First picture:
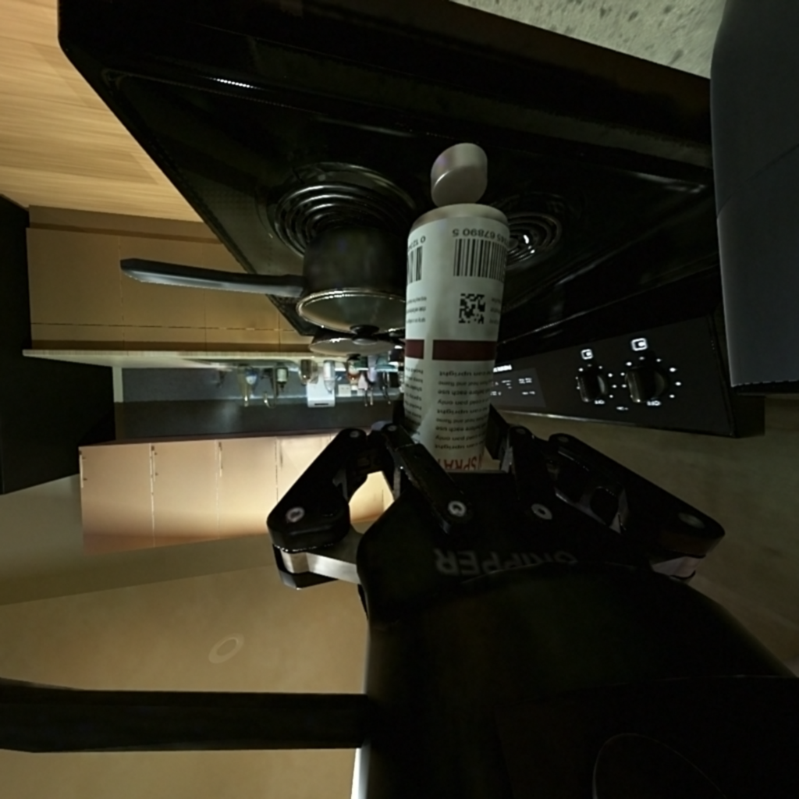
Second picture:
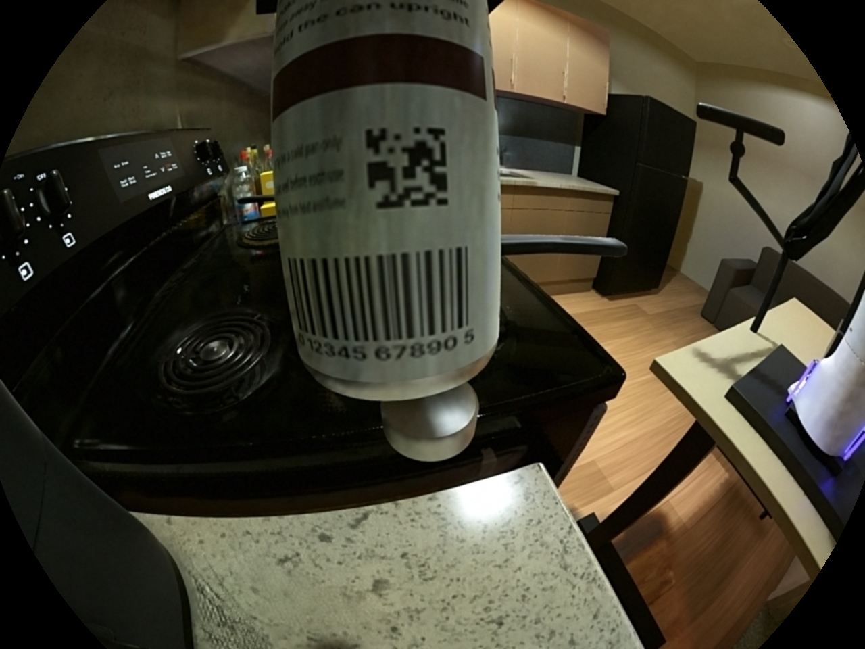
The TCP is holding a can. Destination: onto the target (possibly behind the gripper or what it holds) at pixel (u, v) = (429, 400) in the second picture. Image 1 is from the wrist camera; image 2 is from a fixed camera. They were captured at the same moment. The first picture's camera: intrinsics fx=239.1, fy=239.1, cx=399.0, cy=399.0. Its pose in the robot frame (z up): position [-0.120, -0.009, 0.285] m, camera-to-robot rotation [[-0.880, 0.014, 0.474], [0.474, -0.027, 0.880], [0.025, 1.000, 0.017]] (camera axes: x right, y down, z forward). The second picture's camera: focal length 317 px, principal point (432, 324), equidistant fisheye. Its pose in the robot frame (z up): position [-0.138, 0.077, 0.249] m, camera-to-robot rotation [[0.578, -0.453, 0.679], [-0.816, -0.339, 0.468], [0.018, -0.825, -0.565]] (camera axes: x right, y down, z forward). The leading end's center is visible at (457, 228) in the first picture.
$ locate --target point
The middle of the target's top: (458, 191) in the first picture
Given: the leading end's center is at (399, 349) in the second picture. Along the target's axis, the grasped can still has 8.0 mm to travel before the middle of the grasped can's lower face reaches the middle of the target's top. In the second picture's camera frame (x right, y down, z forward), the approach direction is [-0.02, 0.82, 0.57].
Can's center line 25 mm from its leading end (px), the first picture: (454, 278)
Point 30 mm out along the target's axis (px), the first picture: (459, 254)
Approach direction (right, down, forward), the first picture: [-0.02, -1.00, -0.02]
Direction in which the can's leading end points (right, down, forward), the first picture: [0.02, -0.97, -0.24]
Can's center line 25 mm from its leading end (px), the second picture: (391, 257)
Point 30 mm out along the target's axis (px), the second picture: (431, 300)
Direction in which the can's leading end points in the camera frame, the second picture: [0.04, 0.93, 0.37]
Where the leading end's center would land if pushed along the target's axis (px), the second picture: (400, 371)
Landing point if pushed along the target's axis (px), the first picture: (457, 213)
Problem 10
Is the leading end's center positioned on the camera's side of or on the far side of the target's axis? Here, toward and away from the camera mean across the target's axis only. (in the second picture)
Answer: Far side
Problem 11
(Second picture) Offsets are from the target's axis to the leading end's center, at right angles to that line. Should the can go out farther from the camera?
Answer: No
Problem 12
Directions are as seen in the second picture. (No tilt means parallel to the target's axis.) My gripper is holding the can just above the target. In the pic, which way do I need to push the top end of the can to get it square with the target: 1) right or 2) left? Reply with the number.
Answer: 1
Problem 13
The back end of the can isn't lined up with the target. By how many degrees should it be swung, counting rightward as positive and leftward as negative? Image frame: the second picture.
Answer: +3°
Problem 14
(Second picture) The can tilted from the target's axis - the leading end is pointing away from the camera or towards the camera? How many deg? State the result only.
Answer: 13 degrees towards
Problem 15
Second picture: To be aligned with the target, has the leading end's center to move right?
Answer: Yes
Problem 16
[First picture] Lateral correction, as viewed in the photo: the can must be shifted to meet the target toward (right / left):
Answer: Right
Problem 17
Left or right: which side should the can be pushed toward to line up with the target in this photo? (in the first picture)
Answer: right
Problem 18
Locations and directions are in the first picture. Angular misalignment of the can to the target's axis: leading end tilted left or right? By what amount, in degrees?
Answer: 6 degrees right
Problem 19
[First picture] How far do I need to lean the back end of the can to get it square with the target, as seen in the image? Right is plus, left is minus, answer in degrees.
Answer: 6°
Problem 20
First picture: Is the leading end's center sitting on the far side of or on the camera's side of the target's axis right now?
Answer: Far side
